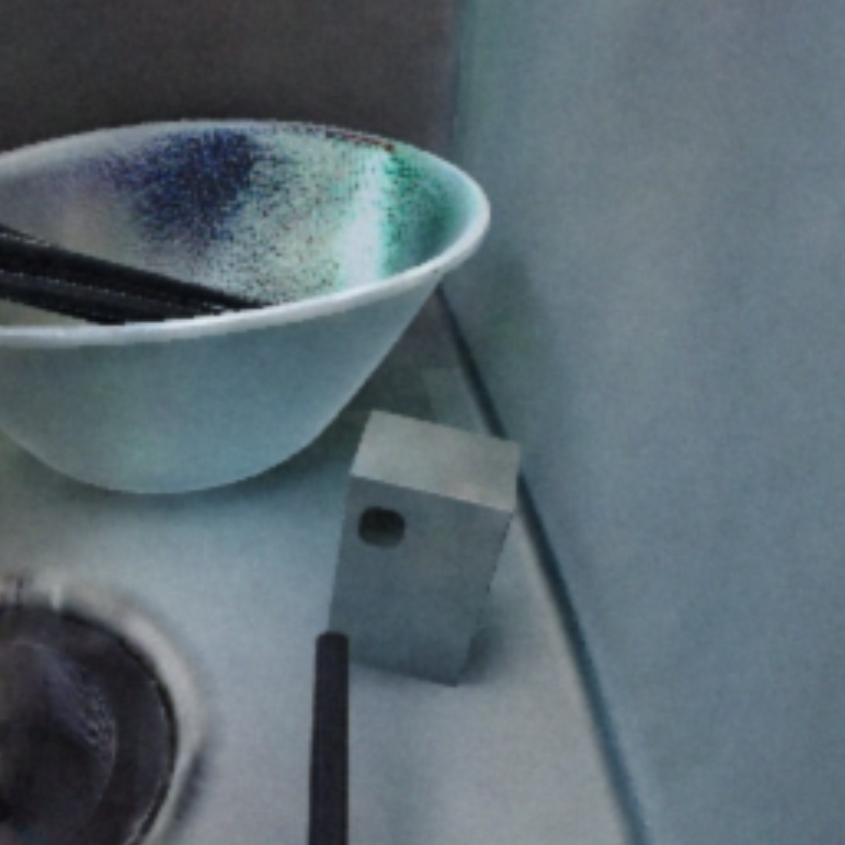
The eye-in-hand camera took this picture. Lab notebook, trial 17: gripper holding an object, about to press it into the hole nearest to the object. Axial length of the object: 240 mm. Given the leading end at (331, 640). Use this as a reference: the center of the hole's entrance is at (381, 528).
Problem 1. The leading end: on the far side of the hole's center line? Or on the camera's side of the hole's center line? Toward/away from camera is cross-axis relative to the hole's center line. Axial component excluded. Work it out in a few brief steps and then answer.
Leading end at (331, 640), hole at (381, 528)
Gap along the axis ≈ 27.3 mm
Pushed straight in, it lands at (357, 556)
Its miss has a component of 34.1 px away from the camera
Scale that way ≈ 3.35 px/mm
Offset = 34.1 / 3.35 = 10.2 mm
Answer: Far side

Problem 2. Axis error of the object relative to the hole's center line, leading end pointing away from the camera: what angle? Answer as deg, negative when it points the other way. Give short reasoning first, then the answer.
If it were straight, the object would be seen about 48° from end-on
It's seen about 54° from end-on
Its tail end leans 54 - 48 = 6° away from the camera, so its leading end points towards the camera
Answer: -6

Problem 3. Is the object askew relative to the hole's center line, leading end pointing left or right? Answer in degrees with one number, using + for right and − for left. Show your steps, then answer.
Leading end at (331, 640)
30 mm back along its center line: (330, 768)
If it were straight, that would be at (296, 753)
The difference has a component of 36.6 px right
At about 5.32 px/mm, that's 36.6 / 5.32 = 6.9 mm
Its tail end leans asin(6.9 / 30) = 13° that way, so its leading end points left
Answer: -13
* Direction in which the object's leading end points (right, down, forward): [0.02, -0.80, 0.60]
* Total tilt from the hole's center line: 14°
